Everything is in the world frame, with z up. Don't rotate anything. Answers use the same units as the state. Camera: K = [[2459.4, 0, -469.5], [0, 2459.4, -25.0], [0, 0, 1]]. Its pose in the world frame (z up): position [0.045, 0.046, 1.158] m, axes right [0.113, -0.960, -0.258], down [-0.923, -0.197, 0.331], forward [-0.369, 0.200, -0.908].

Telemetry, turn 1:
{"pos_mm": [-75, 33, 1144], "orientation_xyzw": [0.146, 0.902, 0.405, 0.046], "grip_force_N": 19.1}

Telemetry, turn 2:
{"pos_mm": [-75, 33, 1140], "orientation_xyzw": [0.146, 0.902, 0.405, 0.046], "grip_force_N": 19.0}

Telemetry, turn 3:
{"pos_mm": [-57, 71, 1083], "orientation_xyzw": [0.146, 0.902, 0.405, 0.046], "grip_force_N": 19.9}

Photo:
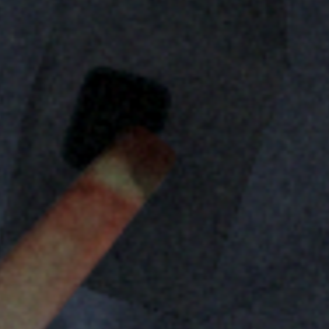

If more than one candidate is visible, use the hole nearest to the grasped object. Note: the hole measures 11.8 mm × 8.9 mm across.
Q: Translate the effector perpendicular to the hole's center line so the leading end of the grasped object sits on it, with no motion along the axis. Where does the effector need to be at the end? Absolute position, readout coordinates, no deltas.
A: [-56, 75, 1083]

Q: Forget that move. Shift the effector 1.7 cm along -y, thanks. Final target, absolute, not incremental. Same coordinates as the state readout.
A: [-57, 54, 1083]
